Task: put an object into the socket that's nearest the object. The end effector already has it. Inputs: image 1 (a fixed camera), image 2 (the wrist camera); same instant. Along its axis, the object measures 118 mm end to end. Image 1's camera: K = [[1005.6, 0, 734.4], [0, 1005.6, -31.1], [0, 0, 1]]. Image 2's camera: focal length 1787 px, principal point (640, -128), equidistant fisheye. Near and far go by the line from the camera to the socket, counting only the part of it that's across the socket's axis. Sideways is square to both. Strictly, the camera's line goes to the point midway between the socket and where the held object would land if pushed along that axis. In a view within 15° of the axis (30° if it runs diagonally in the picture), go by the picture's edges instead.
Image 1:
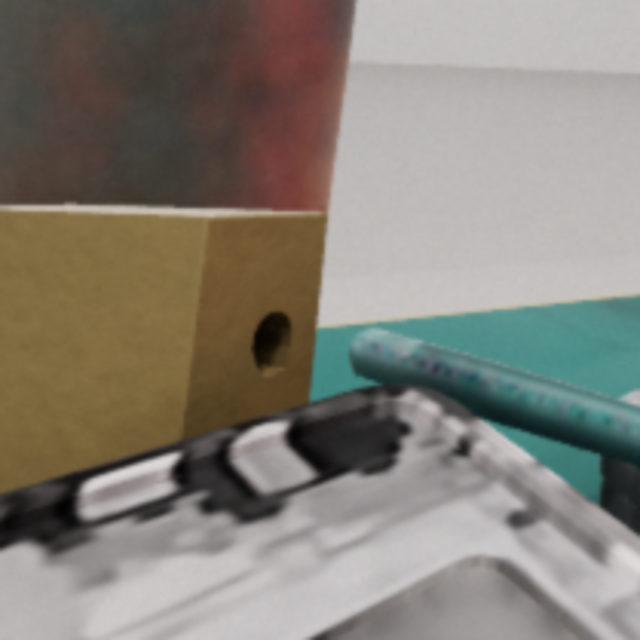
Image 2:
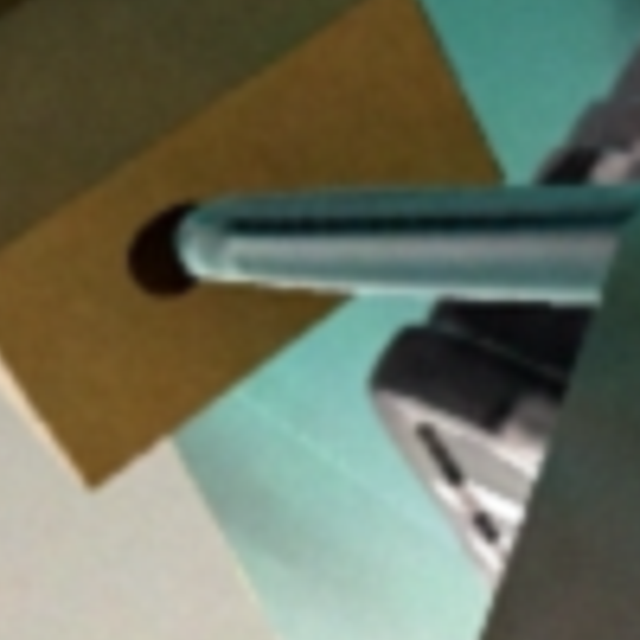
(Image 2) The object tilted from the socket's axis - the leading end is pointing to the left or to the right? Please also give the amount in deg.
left, 8°

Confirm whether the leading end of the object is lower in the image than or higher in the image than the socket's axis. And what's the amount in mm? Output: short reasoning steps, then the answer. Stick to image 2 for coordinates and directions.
Leading end at (203, 233), socket at (172, 248)
Gap along the axis ≈ 10.2 mm
Pushed straight in, it lands at (154, 200)
Its miss has a component of 51.6 px toward the top of the picture
Scale that way ≈ 11.27 px/mm
Offset = 51.6 / 11.27 = 4.6 mm
=> higher, 4.6 mm

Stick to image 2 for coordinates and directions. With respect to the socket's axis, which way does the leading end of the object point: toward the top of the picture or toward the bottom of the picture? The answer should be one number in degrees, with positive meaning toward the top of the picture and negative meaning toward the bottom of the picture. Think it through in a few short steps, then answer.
Leading end at (203, 233)
30 mm back along its center line: (431, 239)
If it were straight, that would be at (392, 359)
The difference has a component of 102.4 px toward the top of the picture
At about 14.27 px/mm, that's 102.4 / 14.27 = 7.2 mm
Its rear end leans asin(7.2 / 30) = 14° that way, so its leading end points toward the bottom of the picture
=> -14

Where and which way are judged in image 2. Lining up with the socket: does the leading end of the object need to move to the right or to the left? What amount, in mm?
right, 1.3 mm

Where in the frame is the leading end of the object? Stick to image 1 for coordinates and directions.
(356, 349)

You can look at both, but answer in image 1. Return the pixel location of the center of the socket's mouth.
(273, 343)

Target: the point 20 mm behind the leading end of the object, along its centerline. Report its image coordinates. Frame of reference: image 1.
(485, 388)

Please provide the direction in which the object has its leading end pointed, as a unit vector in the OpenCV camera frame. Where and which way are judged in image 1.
[-0.96, -0.21, 0.17]

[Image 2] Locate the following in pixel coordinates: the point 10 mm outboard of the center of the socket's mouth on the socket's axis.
(221, 284)

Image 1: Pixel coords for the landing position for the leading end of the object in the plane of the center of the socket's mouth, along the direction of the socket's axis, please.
(296, 344)

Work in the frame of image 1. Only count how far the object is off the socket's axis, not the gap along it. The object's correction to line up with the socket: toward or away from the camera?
Toward

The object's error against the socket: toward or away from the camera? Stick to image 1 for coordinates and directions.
Away
